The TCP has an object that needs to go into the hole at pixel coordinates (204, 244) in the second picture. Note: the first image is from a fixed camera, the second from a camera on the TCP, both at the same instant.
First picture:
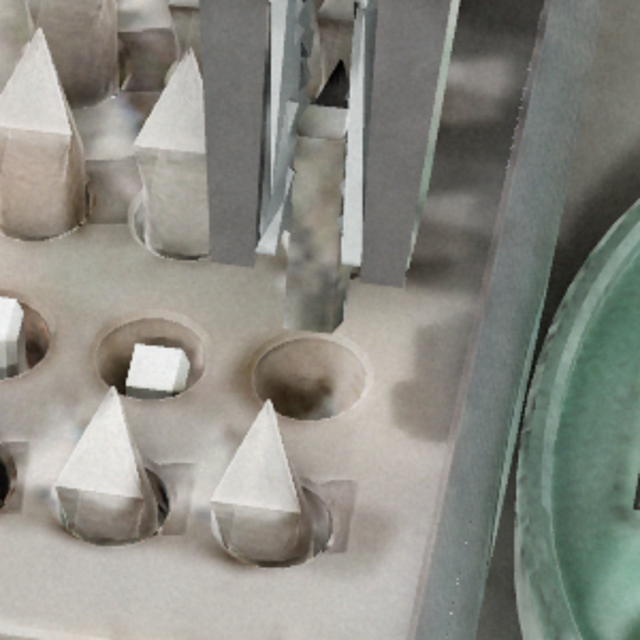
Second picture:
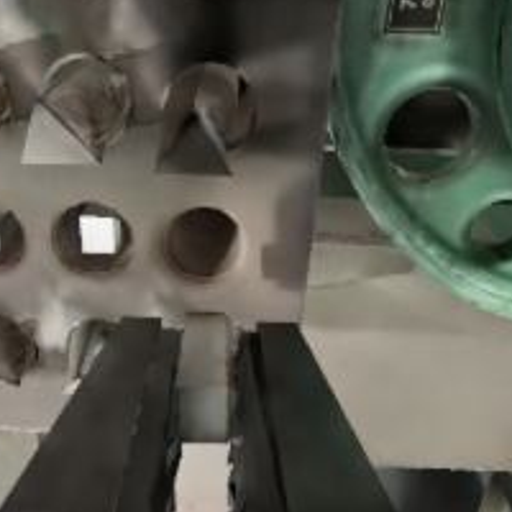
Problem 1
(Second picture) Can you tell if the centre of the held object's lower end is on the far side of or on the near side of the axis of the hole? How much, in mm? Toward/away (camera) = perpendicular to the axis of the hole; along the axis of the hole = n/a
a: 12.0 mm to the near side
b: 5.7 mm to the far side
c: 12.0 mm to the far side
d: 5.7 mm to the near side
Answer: b

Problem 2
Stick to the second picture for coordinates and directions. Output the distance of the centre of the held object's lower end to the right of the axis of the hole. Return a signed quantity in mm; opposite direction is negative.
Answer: 1.9

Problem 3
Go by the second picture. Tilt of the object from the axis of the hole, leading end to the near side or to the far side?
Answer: Far side

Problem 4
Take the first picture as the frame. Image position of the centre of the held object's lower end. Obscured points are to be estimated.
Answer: (315, 315)

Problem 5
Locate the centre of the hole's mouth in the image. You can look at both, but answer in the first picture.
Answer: (309, 374)

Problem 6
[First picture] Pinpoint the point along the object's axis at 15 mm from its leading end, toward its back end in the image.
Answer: (324, 194)

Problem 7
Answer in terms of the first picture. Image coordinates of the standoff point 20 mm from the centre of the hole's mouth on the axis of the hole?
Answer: (309, 244)

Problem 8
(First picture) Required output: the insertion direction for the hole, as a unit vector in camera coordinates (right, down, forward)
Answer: [0.08, 0.68, 0.73]

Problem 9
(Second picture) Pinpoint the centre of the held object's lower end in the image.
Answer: (209, 333)

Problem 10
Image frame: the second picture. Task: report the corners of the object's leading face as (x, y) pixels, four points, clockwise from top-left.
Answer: (186, 311), (231, 312), (231, 354), (186, 354)

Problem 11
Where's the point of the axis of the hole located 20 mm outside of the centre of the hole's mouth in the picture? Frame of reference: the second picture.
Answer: (196, 311)

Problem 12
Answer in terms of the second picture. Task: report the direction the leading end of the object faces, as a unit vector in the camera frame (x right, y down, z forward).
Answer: [0.02, -0.26, 0.97]

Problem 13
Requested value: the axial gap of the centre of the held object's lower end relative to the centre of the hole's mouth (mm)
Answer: 15.8

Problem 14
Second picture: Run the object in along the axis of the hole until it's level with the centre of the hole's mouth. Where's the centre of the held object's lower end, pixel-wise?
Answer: (213, 279)

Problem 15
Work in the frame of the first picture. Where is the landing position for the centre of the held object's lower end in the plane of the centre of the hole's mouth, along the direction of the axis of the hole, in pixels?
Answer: (315, 417)

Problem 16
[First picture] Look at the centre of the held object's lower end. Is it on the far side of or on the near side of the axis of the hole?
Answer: Near side

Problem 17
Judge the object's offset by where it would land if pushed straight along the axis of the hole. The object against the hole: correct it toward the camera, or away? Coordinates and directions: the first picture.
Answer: away
